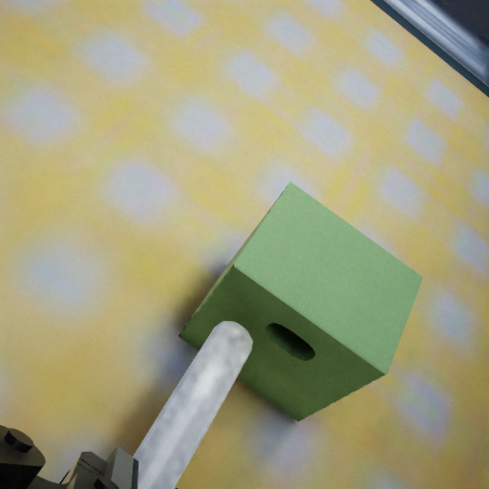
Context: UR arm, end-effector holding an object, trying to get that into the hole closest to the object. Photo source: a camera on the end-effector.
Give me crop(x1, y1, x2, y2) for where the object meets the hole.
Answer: crop(130, 209, 410, 489)
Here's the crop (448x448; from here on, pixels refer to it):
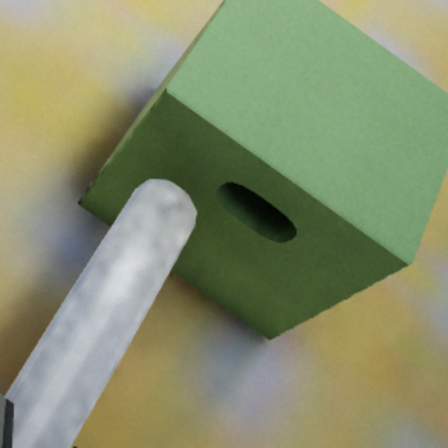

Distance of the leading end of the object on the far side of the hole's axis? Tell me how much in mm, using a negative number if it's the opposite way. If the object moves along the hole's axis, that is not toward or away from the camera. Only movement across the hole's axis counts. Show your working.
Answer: Leading end at (177, 188), hole at (255, 213)
Gap along the axis ≈ 7.7 mm
Pushed straight in, it lands at (194, 161)
Its miss has a component of 13.7 px toward the camera
Scale that way ≈ 2.55 px/mm
Offset = 13.7 / 2.55 = 5.4 mm
So: -5.4

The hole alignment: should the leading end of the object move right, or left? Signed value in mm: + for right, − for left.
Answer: 16.7

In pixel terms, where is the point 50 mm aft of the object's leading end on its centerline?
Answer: (41, 401)

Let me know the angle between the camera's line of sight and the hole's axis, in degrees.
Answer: 58°

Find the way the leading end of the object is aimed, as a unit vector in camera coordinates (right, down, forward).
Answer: [0.47, -0.65, 0.61]
